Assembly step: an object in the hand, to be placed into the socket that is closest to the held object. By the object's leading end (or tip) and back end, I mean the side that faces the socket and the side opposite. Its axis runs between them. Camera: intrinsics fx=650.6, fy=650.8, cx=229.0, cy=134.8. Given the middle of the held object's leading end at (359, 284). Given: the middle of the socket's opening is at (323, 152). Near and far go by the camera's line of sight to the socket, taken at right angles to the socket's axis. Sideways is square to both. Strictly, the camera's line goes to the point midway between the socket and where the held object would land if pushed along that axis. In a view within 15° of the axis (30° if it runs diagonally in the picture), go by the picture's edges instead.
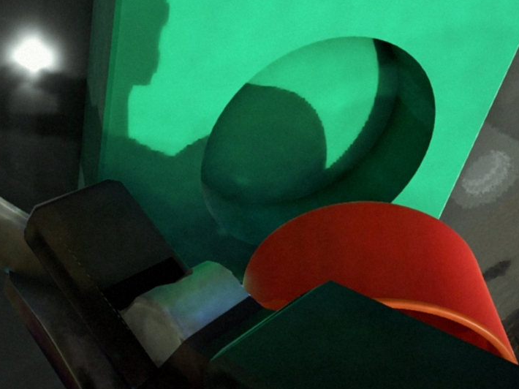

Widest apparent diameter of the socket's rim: 257 px
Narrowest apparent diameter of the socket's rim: 184 px
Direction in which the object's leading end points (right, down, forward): [0.07, -0.58, 0.81]
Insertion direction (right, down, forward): [-0.30, -0.55, 0.78]
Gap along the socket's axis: 20 mm
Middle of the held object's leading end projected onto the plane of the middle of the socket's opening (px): (327, 232)
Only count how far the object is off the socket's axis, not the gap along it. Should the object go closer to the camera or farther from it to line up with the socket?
Closer
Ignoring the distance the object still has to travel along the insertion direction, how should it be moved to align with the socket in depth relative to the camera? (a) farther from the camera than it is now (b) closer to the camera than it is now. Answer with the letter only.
b
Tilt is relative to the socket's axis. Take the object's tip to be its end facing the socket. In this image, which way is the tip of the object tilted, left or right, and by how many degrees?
Right, 19 degrees
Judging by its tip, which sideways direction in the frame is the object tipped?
Right
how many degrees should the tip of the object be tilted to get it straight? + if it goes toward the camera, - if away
+11°
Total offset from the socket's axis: 29 mm
